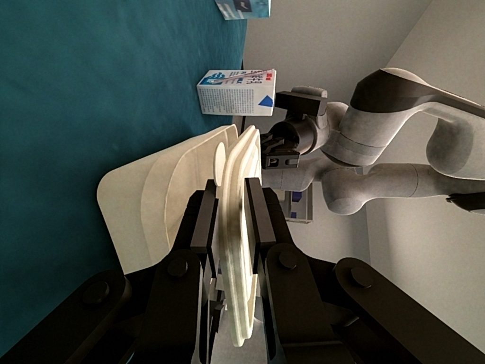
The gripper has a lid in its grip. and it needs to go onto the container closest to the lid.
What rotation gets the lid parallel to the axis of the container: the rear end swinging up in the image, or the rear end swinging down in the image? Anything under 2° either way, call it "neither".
Down

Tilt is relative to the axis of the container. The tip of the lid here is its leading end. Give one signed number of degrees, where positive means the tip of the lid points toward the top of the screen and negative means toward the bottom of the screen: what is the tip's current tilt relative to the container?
-5

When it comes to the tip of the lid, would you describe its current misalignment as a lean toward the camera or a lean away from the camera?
Away

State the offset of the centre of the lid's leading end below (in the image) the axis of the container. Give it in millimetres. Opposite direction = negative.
+0.4

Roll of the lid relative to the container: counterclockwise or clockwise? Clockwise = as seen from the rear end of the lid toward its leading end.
Clockwise

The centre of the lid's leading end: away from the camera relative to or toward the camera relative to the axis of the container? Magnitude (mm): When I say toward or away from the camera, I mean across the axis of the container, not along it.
Can't tell exactly from this view: somewhere between 20.0 mm toward and 2.0 mm toward. I'd look again from closer, or from another side.

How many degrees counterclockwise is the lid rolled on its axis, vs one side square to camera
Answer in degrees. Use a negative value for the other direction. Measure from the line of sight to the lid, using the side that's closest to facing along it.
+28

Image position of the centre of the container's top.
(220, 198)

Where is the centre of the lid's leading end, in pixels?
(247, 201)

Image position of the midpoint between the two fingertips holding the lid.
(232, 201)

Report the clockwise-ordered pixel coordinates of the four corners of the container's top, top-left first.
(151, 169), (238, 120), (237, 205), (188, 346)

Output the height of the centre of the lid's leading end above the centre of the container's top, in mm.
28.4 mm

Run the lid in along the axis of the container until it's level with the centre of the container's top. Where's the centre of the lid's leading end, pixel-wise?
(218, 198)
